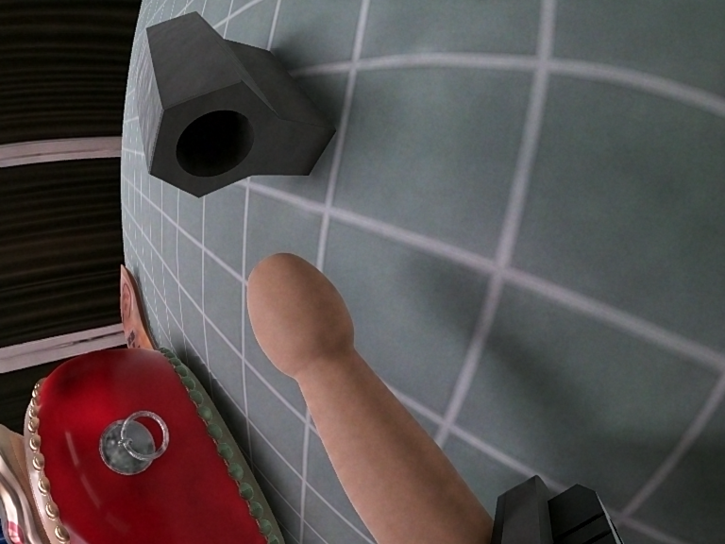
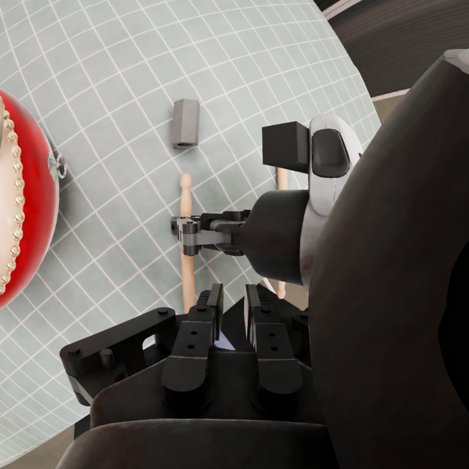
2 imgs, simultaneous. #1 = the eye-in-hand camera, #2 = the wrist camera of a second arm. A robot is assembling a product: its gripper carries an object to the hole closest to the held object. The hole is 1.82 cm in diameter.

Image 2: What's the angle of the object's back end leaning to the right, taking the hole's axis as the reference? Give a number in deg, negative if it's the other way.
1
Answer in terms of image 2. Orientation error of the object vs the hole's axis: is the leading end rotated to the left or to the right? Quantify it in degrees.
Left, 1 deg
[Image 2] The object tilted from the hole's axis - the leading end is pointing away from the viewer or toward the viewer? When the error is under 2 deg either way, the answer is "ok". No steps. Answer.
ok
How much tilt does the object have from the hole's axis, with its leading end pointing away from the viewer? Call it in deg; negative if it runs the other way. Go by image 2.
0
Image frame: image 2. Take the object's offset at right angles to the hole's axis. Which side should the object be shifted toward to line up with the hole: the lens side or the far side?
the far side
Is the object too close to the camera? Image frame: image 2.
Yes.
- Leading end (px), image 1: (269,263)
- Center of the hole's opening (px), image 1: (216,145)
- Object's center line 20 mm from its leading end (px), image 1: (331,374)
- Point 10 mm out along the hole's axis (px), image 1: (228,174)
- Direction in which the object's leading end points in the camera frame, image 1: [-0.52, -0.78, 0.33]
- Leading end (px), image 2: (185,172)
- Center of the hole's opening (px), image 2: (185,144)
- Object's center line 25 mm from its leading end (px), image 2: (185,194)
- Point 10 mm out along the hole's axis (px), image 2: (184,152)
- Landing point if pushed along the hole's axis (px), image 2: (186,144)
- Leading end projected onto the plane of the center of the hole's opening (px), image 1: (211,138)
